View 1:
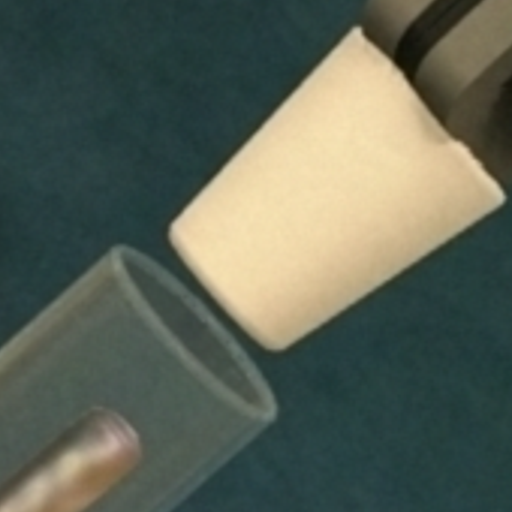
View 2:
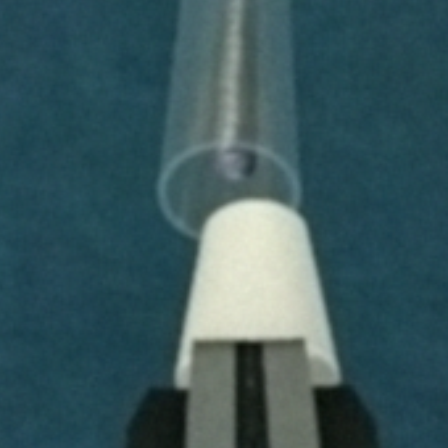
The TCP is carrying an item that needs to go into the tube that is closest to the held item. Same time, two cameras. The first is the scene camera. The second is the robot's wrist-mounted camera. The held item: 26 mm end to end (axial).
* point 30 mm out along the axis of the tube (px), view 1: (442, 110)
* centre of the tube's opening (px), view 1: (198, 331)
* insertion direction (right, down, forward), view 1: [-0.75, 0.66, 0.07]
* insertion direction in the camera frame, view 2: [0.02, -0.67, 0.74]
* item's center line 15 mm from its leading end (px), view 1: (344, 188)
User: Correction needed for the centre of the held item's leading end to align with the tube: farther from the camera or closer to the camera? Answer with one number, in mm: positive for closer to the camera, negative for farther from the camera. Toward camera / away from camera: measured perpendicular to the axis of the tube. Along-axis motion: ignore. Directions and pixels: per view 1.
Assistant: 5.6
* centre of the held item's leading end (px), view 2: (255, 232)
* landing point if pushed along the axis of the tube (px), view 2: (254, 218)
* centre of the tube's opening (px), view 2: (229, 197)
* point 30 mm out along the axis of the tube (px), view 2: (225, 364)
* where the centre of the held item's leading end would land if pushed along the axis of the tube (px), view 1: (198, 313)
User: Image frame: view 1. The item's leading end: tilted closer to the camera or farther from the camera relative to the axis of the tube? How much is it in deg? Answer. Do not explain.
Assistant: 4 deg closer
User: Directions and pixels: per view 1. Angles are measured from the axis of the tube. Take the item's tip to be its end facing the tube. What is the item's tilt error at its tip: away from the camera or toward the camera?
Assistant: The tip is off by 4° toward the camera.
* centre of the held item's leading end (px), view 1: (221, 292)
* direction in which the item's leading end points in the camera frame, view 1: [-0.76, 0.65, 0.00]
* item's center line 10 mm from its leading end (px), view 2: (255, 286)
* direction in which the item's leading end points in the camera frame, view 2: [0.01, -0.72, 0.69]
